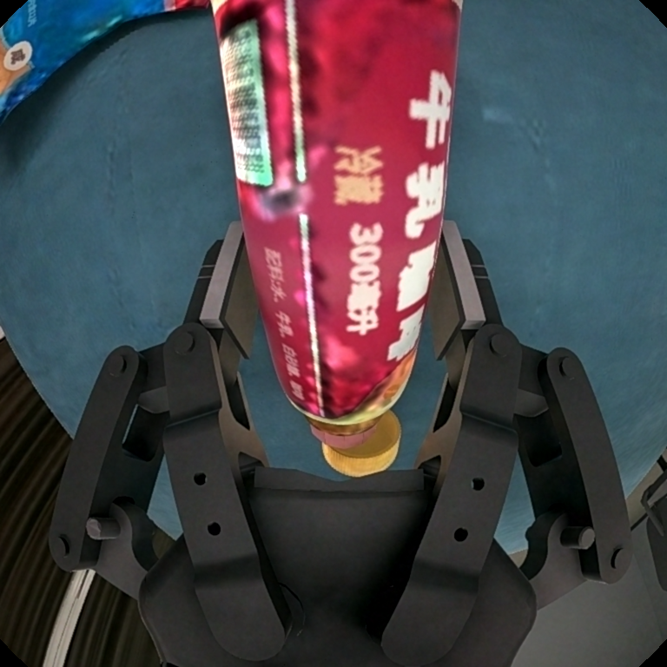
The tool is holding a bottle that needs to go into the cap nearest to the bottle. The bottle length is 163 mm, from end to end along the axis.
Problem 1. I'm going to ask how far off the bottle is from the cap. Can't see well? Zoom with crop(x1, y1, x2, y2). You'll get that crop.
crop(150, 130, 560, 540)
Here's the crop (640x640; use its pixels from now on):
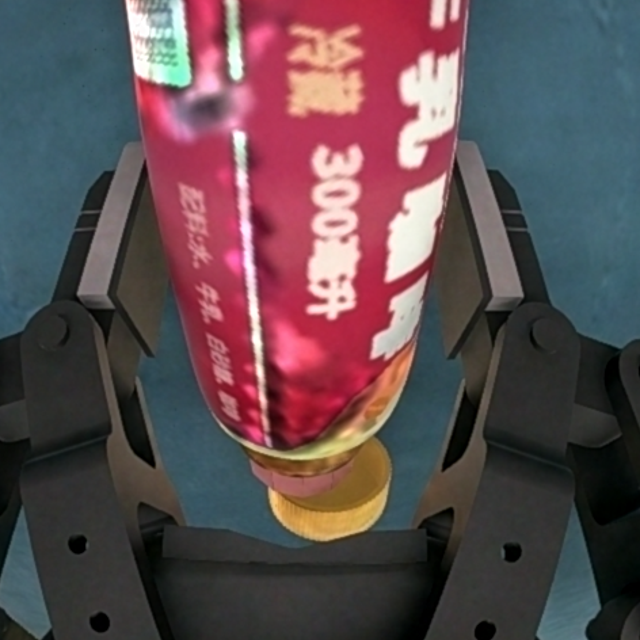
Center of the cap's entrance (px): (329, 463)
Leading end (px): (301, 450)
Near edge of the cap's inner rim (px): (329, 507)
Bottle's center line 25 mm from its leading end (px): (301, 398)
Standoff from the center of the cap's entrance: 4.0 mm
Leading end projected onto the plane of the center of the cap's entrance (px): (301, 459)
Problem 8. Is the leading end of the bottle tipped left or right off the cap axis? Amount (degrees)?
1 deg left
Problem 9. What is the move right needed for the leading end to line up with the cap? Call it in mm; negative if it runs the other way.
8.4
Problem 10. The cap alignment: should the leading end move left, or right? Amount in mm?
8.4 mm right
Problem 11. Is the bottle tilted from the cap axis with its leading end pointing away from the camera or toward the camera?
Away
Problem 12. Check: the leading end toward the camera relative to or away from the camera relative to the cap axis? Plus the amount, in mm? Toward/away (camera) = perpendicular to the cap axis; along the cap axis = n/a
1.6 mm away
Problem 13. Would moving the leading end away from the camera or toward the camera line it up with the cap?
Toward
